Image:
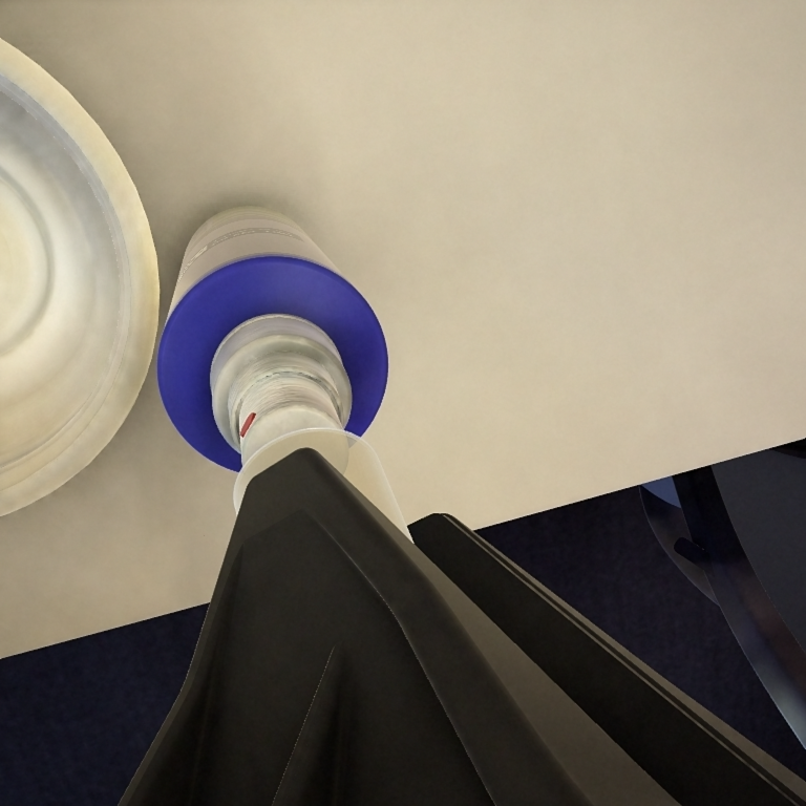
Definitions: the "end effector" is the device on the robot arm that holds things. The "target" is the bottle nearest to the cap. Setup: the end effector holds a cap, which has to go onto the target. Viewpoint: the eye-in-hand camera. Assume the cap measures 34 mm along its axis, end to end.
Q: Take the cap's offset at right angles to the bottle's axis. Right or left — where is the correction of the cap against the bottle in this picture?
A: Left
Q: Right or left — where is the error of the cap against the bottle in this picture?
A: Right
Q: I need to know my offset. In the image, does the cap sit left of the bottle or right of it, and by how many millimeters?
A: Right of it, 0.7 mm
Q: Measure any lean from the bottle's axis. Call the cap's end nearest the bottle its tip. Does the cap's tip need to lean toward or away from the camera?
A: It needs to lean away from the camera.
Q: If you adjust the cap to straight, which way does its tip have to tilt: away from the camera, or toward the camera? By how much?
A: Away from the camera, 17 degrees
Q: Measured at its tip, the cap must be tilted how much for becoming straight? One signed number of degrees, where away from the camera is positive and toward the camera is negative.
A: +17°
